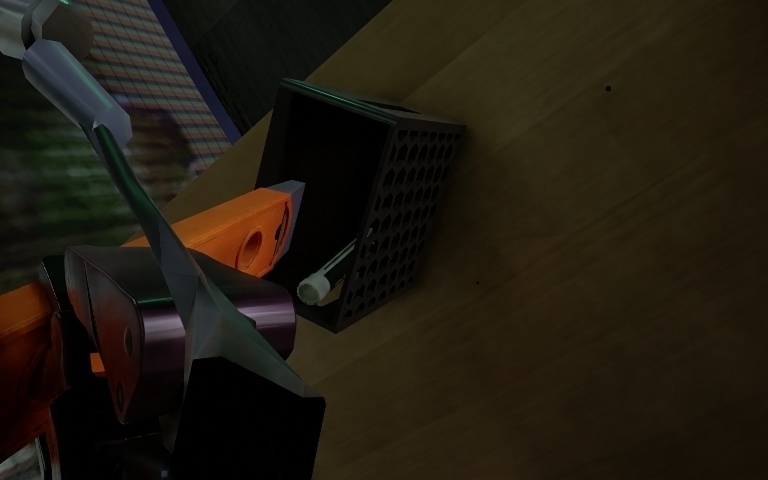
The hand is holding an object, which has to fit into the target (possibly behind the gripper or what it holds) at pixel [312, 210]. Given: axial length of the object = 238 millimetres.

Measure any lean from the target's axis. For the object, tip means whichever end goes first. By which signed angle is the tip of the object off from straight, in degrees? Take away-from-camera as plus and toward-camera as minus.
+8°
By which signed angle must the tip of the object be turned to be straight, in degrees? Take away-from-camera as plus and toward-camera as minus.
-8°
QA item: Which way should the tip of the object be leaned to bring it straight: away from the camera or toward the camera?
The tip should be leaned 8° toward the camera.
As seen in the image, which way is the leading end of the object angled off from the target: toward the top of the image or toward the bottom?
top
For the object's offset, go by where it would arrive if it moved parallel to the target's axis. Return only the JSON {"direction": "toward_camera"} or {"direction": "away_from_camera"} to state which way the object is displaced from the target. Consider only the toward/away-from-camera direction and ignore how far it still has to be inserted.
{"direction": "away_from_camera"}
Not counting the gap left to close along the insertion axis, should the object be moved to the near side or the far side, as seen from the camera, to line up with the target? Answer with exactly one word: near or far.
near
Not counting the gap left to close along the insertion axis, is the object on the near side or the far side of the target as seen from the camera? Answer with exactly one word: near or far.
far
